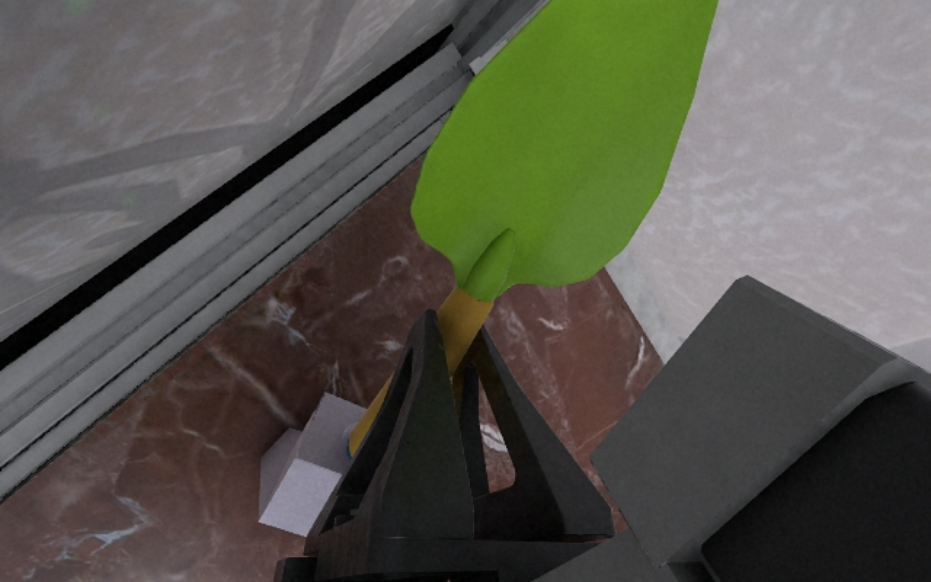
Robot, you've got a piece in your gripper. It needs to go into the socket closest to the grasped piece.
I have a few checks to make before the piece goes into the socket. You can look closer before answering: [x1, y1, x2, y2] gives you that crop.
[190, 252, 520, 582]
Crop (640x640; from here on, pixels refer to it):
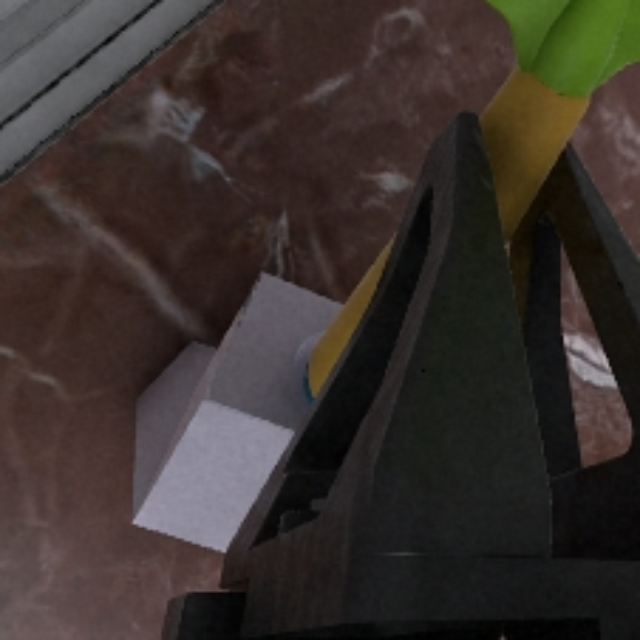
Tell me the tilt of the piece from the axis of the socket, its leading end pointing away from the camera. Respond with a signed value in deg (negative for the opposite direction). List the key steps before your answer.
Leading end at (355, 386)
50 mm back along its center line: (437, 261)
If it were straight, that would be at (452, 247)
The difference has a component of 18.1 px towards the camera
At about 2.83 px/mm, that's 18.1 / 2.83 = 6.4 mm
Its tail end leans asin(6.4 / 50) = 7° that way, so its leading end points away from the camera
So: 7
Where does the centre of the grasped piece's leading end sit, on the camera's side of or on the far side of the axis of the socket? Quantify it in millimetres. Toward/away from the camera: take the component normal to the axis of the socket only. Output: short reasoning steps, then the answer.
Leading end at (355, 386), socket at (347, 375)
Gap along the axis ≈ 7.2 mm
Pushed straight in, it lands at (343, 404)
Its miss has a component of 26.0 px towards the camera
Scale that way ≈ 3.22 px/mm
Offset = 26.0 / 3.22 = 8.1 mm
So: Camera's side, 8.1 mm
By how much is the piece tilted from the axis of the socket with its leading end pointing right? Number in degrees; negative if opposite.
1
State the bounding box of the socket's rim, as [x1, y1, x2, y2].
[293, 330, 397, 425]
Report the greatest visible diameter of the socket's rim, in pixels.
110 px
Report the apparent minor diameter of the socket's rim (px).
88 px
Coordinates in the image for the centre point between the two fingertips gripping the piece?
(500, 139)
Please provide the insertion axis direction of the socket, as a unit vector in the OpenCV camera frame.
[-0.51, 0.77, 0.37]
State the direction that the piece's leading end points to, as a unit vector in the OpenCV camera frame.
[-0.46, 0.74, 0.49]
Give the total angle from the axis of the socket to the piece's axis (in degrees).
7 degrees
